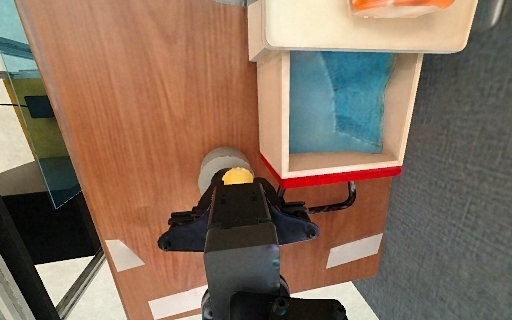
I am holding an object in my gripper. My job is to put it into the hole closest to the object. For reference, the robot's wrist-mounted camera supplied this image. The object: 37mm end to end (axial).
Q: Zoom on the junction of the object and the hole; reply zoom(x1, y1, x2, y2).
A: zoom(190, 120, 300, 230)
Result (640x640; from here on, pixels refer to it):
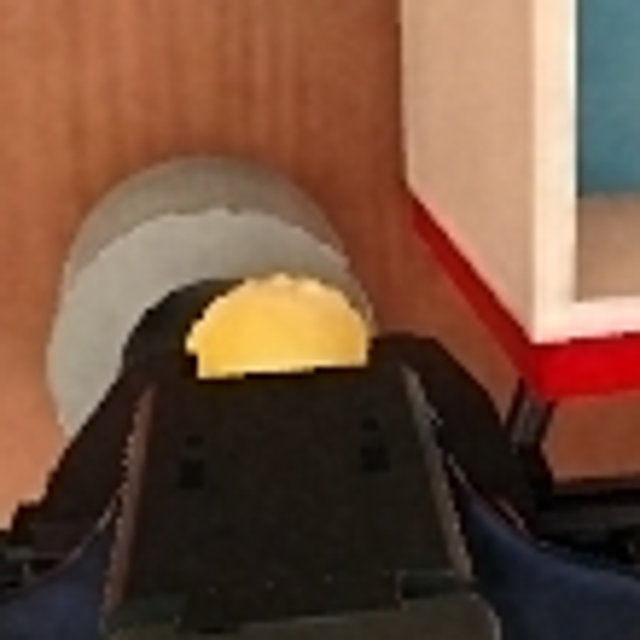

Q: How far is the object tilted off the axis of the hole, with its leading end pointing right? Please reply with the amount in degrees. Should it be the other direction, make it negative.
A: 4

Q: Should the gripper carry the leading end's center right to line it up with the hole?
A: No

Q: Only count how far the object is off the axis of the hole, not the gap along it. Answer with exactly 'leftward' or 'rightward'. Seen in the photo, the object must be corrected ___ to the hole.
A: leftward
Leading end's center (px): (277, 353)
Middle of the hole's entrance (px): (217, 365)
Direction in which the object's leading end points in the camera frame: [-0.12, -0.37, 0.92]
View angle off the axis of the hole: 24°
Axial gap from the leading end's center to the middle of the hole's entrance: 2.4 mm
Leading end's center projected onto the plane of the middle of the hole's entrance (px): (275, 347)
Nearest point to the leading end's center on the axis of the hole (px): (217, 371)
